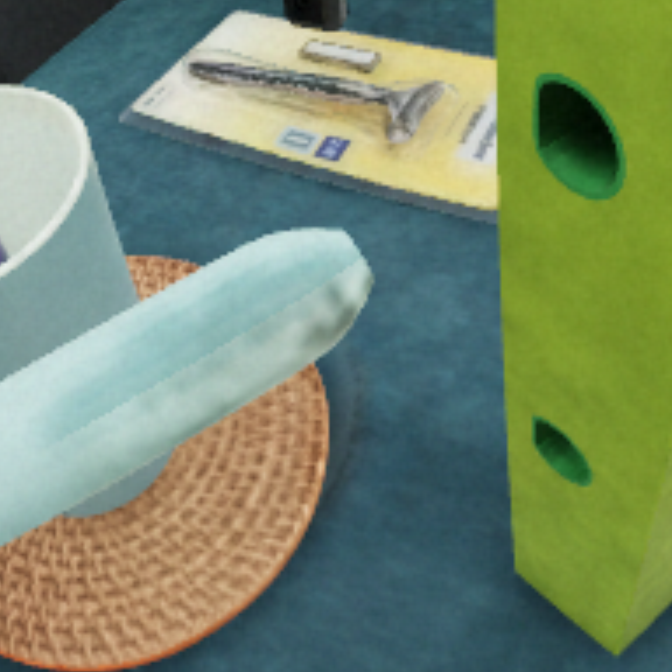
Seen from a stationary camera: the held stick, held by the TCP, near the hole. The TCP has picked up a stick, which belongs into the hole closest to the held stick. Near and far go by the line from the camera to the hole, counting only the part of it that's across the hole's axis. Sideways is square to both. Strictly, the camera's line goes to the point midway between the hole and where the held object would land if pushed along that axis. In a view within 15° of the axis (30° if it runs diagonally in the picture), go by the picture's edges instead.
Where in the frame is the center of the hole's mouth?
[572, 138]
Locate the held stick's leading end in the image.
[357, 256]
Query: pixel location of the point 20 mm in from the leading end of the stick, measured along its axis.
[203, 347]
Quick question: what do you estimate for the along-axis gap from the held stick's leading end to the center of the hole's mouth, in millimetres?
29.7 mm
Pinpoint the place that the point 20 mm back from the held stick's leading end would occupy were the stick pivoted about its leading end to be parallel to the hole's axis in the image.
[204, 346]
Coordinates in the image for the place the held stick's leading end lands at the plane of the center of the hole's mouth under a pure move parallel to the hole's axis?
[549, 140]
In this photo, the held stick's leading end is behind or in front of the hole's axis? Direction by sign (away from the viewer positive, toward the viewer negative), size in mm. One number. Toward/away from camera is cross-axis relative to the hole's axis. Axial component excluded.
4.6
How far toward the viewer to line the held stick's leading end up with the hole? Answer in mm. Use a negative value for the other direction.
4.6
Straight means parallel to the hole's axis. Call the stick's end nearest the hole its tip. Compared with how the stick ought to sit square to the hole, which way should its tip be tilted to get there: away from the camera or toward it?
Away from the camera
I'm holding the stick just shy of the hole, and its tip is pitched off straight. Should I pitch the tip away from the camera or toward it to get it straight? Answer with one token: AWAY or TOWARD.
AWAY
